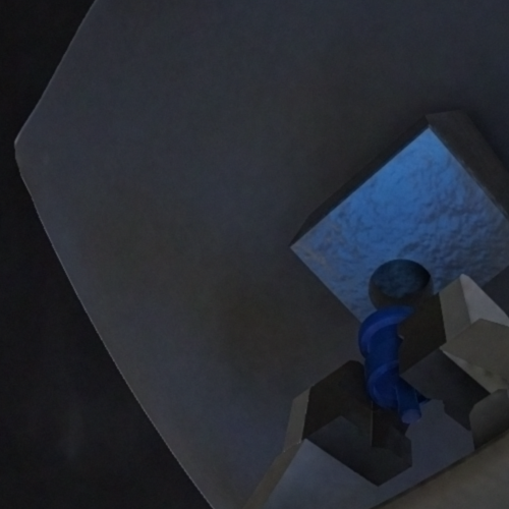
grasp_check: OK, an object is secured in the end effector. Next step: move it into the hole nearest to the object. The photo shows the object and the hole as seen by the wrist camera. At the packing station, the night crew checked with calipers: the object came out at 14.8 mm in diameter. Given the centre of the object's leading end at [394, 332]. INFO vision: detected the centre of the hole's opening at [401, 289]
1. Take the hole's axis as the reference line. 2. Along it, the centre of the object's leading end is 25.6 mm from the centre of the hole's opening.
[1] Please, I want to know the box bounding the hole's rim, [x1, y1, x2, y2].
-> [368, 258, 433, 319]
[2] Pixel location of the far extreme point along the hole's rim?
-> [399, 319]
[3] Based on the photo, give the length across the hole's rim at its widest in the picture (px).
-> 66 px
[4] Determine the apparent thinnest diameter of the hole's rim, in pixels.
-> 60 px
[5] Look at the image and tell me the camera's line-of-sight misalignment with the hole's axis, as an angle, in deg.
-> 22.4 degrees
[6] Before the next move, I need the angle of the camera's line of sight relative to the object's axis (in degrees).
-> 41.2 degrees
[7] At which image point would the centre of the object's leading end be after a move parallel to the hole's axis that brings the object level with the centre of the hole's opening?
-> [396, 285]
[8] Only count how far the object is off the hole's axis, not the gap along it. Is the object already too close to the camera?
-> Yes
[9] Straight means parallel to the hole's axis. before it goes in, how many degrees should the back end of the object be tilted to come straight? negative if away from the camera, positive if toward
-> +13.6°
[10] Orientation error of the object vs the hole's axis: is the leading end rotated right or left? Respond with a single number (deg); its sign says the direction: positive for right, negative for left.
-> -7.9
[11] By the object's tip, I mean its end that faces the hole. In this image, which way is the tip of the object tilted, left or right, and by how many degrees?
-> Left, 7.9 degrees
